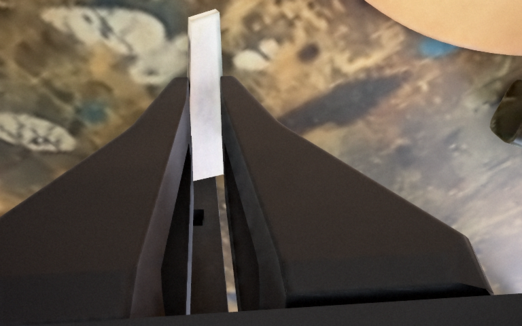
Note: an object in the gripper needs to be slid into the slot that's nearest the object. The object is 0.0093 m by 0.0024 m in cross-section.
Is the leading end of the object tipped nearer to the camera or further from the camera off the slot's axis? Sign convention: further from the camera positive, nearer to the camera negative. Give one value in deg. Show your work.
Leading end at [206, 175]
30 mm back along its center line: [203, 49]
If it were straight, that would be at [215, 65]
The difference has a component of 18.3 px further from the camera
At about 2.76 px/mm, that's 18.3 / 2.76 = 6.6 mm
Its tail end leans asin(6.6 / 30) = 13° that way, so its leading end points nearer to the camera
Answer: -13

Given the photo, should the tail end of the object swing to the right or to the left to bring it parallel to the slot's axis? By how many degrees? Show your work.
Leading end at [206, 175]
30 mm back along its center line: [203, 49]
If it were straight, that would be at [215, 65]
The difference has a component of 12.5 px to the left
At about 5.06 px/mm, that's 12.5 / 5.06 = 2.5 mm
Its tail end leans asin(2.5 / 30) = 5° that way, so its leading end points to the right
Answer: 5° right

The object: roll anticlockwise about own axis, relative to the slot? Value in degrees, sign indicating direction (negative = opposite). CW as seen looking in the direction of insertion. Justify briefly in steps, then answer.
Across its leading end, its midline runs from [187, 179] to [225, 172]
Matched to the slot, that would run from [186, 176] to [227, 174]
So it's rolled about 15° anticlockwise
Answer: 15

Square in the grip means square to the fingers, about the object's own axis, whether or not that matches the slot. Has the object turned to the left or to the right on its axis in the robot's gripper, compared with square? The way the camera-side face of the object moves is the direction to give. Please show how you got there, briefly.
Across its leading end, its midline runs from [187, 179] to [225, 172]
Square in the fingers, that would run from [186, 176] to [227, 175]
So it's rolled about 17° to the right
Answer: Right
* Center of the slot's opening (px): [179, 217]
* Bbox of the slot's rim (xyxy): [153, 209, 204, 226]
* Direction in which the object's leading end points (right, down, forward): [-0.03, 0.87, 0.50]
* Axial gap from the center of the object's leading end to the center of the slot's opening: 15.1 mm
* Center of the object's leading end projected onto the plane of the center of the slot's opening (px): [203, 219]
